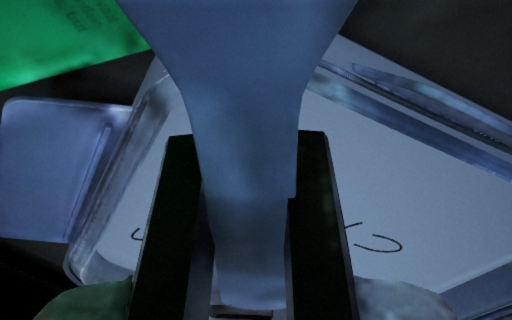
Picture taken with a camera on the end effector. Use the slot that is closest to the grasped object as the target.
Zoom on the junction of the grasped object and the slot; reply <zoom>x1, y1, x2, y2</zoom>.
<zoom>180, 160, 340, 320</zoom>
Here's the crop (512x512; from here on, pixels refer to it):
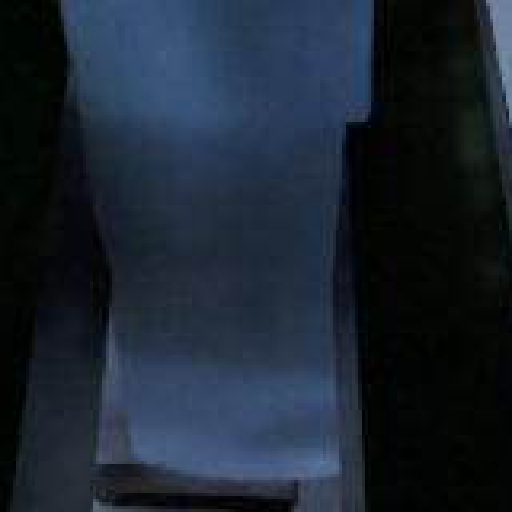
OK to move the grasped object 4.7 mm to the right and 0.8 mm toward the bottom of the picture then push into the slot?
No. That move goes the wrong way. Swing the grasped object's back end 5 degrees toward the bottom of the picture, pivoting on its leading end. Shift the grasped object 4.7 mm to the left and 0.8 mm toward the bottom of the picture. Then guide it straight in.
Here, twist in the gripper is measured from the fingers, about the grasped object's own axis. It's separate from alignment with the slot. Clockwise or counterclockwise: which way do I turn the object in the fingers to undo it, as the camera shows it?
counterclockwise
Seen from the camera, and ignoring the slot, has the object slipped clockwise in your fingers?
Yes
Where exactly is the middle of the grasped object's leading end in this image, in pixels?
(244, 465)
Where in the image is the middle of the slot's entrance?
(195, 486)
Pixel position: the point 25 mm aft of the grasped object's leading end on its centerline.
(238, 393)
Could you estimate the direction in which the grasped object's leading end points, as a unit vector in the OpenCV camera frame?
[0.02, 0.47, 0.88]
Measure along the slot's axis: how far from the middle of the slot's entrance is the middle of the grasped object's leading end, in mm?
Unclear from nearly end-on: probably 0 to 12 mm. A look from the side would help.
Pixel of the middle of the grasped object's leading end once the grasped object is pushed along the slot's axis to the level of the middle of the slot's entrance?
(245, 477)
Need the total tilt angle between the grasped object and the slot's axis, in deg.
5
